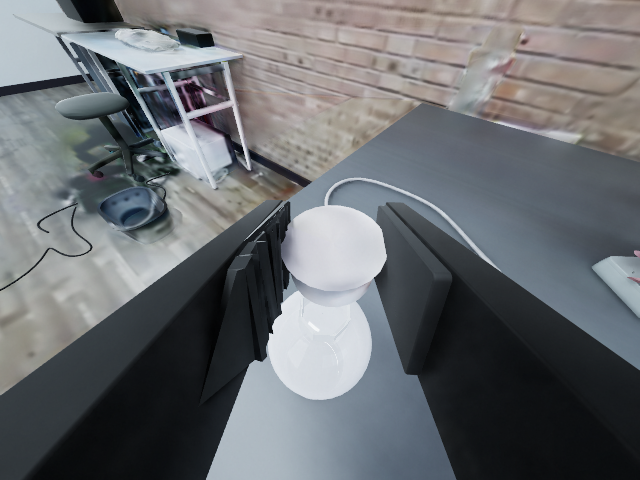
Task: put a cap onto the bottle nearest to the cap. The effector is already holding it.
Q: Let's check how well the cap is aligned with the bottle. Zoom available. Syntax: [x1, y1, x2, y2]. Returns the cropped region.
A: [260, 200, 410, 350]
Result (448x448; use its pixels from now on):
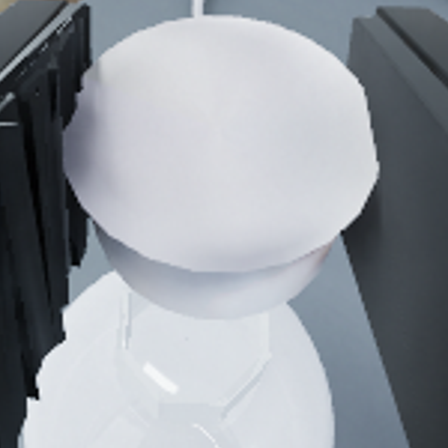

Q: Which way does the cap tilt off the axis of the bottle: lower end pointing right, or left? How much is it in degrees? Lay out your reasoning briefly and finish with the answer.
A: Lower end at [214, 201]
10 mm back along its center line: [217, 157]
If it were straight, that would be at [222, 157]
The difference has a component of 4.9 px left
At about 8.52 px/mm, that's 4.9 / 8.52 = 0.6 mm
Its top leans asin(0.6 / 10) = 3° that way, so its lower end points right
Final answer: 3 degrees right

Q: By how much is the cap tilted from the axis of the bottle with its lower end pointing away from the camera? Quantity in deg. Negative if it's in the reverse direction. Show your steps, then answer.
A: If it were straight, the cap would be seen about 31° from end-on
It's seen about 30° from end-on
Its top leans 31 - 30 = 1° toward the camera, so its lower end points away from the camera
Final answer: 1

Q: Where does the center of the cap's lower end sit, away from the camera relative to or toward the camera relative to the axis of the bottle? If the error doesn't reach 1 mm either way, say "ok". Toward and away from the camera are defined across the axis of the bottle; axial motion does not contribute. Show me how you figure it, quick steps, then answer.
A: Lower end at [214, 201], bottle at [194, 322]
Gap along the axis ≈ 29.5 mm
Pushed straight on, it lands at [198, 290]
Its miss has a component of 32.0 px away from the camera
Scale that way ≈ 5.84 px/mm
Offset = 32.0 / 5.84 = 5.5 mm
Final answer: away
